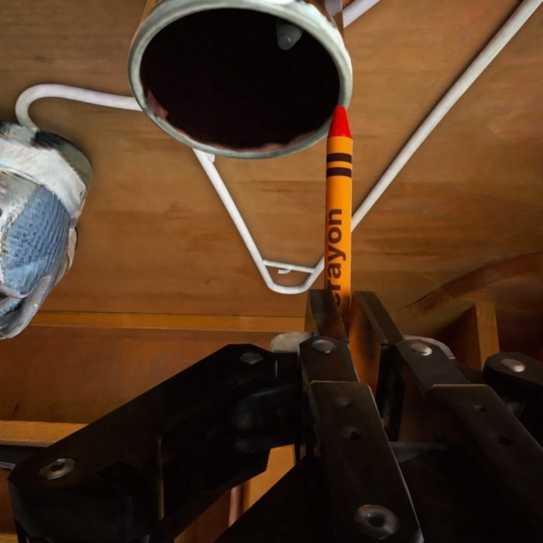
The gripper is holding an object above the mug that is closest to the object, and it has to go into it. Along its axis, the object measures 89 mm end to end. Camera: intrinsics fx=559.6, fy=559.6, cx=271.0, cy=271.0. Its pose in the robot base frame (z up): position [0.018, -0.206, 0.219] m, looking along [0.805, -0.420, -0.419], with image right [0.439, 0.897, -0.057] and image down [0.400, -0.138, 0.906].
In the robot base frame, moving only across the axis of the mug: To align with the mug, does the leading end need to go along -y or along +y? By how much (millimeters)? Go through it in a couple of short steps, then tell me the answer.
Move right ≈ -33.1 mm, along [0.45, 0.89, 0.00]
Move farther from the camera ≈ 3.8 mm, along [0.89, -0.45, 0.00]
y: -33.1 × 0.89 + 3.8 × -0.45 = -31.2 mm
Answer: -y, 31.2 mm

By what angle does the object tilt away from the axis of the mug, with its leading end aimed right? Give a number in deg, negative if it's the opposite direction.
-2

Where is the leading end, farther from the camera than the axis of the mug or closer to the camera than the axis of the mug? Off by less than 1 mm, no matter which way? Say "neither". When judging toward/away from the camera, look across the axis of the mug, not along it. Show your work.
Leading end at (340,106), mug at (239,94)
Gap along the axis ≈ 6.5 mm
Pushed straight in, it lands at (340,91)
Its miss has a component of 8.3 px closer to the camera
Scale that way ≈ 2.15 px/mm
Offset = 8.3 / 2.15 = 3.9 mm
Answer: closer

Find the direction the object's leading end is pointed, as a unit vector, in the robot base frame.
[-0.31, 0.12, -0.94]

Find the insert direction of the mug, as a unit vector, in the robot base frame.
[0.00, 0.00, -1.00]

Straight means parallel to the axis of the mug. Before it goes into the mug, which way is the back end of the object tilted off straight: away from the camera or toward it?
The back end is tilted 19° away from the camera.

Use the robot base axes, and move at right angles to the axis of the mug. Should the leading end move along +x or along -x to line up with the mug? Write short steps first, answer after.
Move right ≈ -33.1 mm, along [0.45, 0.89, 0.00]
Move farther from the camera ≈ 3.8 mm, along [0.89, -0.45, 0.00]
x: -33.1 × 0.45 + 3.8 × 0.89 = -11.5 mm
Answer: -x

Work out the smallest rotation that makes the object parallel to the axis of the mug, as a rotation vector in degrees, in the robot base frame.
[-7, -18, 0]
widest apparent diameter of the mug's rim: 206 px
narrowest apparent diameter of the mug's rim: 143 px
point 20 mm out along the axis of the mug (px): (234,142)
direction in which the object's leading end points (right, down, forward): [0.03, -0.99, 0.10]
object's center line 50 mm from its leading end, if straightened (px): (339,244)
